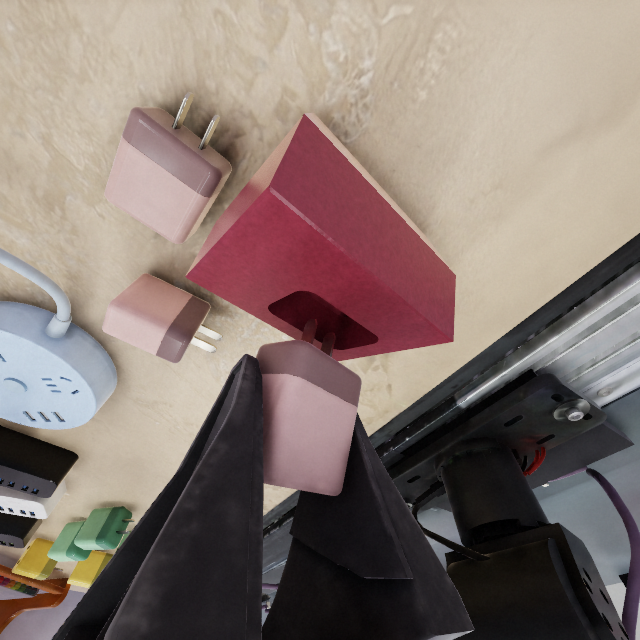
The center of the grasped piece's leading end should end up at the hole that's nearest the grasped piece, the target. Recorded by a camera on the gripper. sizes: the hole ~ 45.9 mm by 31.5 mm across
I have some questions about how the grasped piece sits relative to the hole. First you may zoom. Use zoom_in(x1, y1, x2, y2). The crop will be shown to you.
zoom_in(170, 240, 440, 510)
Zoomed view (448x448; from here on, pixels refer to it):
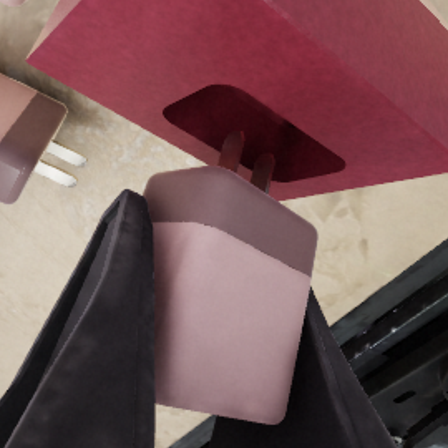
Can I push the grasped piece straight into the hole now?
No. Twist the grasped piece 9.3 degrees counterclockwise, as seen from its back end. Then push it straight in.
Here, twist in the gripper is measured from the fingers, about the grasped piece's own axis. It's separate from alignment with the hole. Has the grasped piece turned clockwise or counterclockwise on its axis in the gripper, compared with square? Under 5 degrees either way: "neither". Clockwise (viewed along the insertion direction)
Clockwise
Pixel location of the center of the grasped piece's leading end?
(252, 143)
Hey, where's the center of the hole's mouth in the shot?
(254, 140)
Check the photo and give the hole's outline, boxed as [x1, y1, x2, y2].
[153, 77, 356, 185]
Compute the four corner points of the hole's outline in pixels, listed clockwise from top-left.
(153, 113), (224, 77), (356, 168), (275, 185)
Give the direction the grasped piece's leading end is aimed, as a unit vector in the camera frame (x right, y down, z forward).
[0.22, -0.87, 0.44]
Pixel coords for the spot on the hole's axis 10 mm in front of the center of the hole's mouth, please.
(245, 174)
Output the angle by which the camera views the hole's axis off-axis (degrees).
63.4
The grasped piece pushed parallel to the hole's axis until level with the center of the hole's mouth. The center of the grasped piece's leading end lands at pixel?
(253, 139)
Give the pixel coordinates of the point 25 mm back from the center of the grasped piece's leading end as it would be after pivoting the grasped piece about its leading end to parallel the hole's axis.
(227, 233)
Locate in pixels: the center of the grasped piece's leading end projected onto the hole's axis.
(253, 144)
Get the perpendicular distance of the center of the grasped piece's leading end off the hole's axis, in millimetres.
0.5
